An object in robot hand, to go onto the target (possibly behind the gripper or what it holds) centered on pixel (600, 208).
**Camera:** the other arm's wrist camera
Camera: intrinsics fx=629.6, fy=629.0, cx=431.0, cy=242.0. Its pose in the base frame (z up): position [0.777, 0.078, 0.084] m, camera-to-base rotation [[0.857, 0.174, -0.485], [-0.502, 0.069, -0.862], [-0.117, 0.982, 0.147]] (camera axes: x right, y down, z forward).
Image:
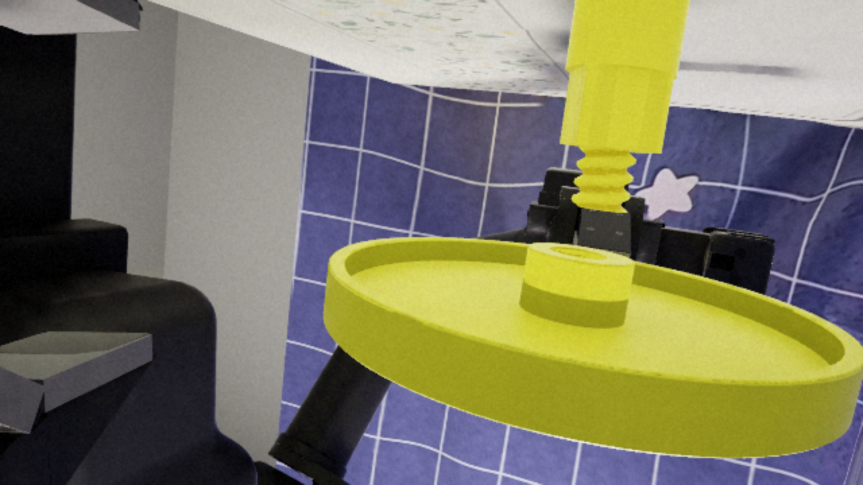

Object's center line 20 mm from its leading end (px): (572, 302)
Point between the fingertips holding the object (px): (598, 278)
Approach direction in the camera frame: [0.12, -0.98, -0.15]
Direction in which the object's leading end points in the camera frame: [0.13, -0.98, -0.16]
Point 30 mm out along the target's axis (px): (589, 282)
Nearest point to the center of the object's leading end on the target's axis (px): (594, 252)
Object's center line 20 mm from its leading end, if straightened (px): (573, 302)
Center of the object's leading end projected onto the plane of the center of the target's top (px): (587, 208)

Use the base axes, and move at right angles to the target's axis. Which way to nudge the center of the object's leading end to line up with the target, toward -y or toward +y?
-y

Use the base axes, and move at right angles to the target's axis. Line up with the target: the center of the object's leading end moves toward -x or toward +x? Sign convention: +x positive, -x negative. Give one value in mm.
3.0

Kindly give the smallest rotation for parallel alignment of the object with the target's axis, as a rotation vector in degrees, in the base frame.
[0, 1, 0]

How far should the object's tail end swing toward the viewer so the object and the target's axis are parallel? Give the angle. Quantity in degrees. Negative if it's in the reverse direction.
1

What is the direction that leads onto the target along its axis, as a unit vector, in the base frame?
[0.00, 0.00, -1.00]
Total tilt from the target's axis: 1°
